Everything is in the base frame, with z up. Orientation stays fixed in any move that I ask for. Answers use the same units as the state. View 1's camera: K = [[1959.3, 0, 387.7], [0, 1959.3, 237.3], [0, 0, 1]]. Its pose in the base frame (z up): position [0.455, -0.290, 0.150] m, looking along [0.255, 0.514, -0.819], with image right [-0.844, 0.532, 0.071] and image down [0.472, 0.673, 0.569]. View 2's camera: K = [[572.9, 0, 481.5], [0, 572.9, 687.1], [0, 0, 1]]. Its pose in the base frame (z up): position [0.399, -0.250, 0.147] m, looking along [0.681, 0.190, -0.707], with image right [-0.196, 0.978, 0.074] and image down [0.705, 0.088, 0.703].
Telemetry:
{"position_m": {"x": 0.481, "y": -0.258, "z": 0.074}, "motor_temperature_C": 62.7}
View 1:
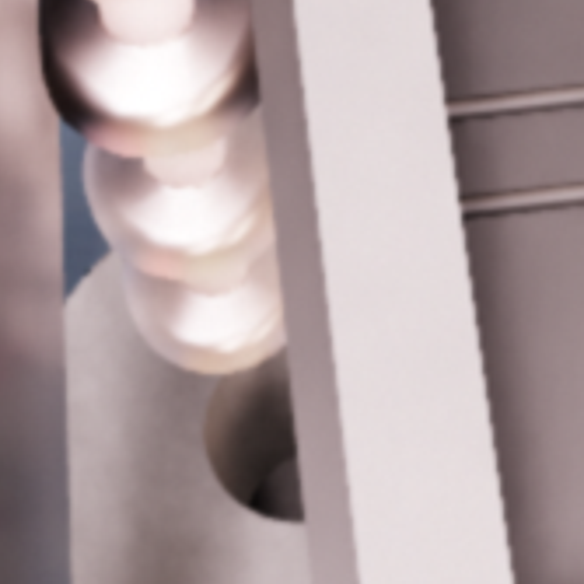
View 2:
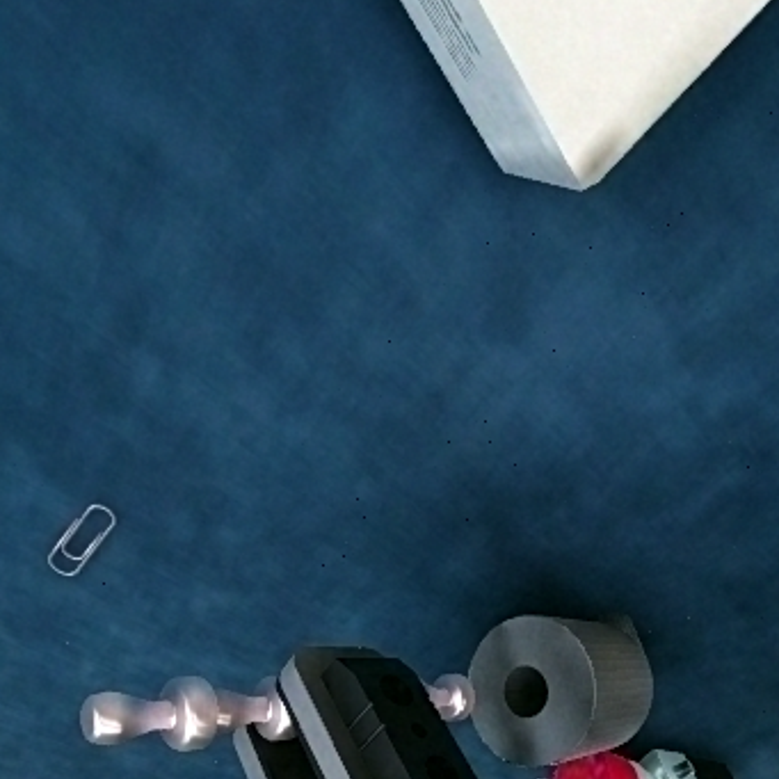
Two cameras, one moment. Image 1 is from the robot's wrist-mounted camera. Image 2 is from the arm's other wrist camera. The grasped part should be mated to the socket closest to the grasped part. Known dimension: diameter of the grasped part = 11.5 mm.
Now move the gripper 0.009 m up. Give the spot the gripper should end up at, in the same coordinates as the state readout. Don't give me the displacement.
{"x": 0.481, "y": -0.258, "z": 0.083}
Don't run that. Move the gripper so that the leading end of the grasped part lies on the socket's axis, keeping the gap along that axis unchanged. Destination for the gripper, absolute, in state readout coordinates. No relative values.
{"x": 0.479, "y": -0.255, "z": 0.076}
